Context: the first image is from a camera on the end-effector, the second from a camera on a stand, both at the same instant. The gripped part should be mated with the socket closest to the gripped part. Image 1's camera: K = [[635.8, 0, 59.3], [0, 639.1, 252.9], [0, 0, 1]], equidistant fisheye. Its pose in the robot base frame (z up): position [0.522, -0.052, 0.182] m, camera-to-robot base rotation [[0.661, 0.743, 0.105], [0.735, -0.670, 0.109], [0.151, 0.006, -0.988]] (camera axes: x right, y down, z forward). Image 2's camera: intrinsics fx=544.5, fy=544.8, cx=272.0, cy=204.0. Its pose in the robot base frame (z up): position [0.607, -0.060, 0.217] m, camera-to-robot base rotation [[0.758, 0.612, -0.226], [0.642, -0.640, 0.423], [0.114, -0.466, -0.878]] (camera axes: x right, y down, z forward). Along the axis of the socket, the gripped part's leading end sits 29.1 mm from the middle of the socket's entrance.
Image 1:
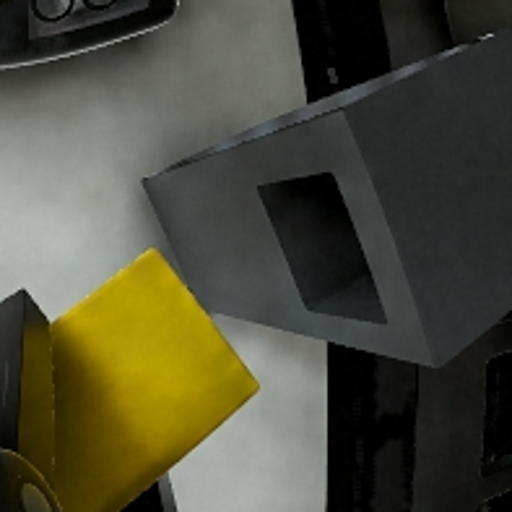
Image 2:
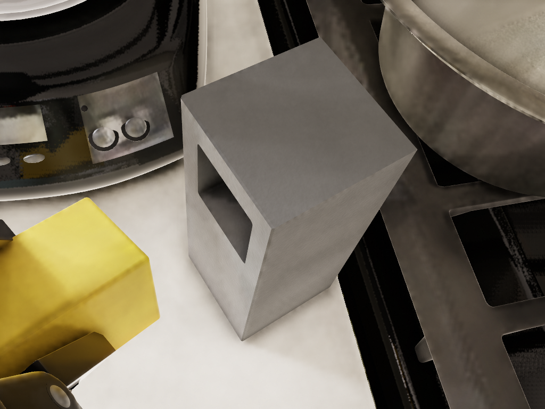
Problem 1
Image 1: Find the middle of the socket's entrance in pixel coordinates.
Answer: [318, 249]

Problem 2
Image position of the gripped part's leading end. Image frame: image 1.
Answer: [183, 329]

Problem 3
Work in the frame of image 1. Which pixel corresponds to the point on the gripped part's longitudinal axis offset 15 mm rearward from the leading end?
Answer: [113, 385]

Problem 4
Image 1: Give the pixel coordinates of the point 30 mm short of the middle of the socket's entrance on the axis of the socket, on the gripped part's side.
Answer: [177, 329]

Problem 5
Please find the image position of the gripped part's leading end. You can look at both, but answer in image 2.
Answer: [126, 258]

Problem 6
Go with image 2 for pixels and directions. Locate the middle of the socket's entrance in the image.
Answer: [222, 206]

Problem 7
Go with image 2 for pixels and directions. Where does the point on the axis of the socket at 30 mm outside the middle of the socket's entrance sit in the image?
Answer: [122, 258]

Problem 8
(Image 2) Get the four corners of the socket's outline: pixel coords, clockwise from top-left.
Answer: [197, 142], [252, 223], [244, 264], [197, 193]

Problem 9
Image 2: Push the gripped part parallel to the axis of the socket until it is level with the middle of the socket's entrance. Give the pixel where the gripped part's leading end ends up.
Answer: [223, 207]

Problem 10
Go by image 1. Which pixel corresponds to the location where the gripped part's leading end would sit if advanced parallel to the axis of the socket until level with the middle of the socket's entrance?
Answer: [319, 252]

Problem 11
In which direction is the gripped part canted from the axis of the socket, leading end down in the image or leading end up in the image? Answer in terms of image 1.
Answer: up

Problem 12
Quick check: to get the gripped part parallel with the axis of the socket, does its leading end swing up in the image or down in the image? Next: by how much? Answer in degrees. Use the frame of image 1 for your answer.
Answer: 11° down

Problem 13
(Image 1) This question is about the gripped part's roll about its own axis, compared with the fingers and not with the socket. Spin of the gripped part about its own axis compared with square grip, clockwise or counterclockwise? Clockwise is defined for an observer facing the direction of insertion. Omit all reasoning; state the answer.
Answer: counterclockwise

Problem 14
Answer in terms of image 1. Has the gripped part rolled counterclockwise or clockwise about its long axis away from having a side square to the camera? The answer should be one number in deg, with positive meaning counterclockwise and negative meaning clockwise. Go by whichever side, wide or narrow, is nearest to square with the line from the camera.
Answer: -5

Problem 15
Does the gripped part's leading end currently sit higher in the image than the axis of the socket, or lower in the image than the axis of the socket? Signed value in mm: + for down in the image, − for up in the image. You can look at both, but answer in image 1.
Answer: 1

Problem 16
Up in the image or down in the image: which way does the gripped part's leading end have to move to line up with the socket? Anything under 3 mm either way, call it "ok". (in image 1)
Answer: ok

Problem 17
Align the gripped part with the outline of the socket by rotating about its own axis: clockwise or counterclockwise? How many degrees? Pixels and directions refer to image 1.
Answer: 14° clockwise

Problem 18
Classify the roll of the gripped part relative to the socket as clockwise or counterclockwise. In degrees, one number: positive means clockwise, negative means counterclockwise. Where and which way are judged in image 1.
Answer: -14

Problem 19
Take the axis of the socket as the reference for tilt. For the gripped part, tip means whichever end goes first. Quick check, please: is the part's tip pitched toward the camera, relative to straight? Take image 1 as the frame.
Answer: No

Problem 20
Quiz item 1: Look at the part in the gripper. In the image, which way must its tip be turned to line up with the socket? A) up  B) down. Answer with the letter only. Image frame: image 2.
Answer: B

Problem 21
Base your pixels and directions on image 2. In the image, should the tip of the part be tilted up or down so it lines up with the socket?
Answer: down
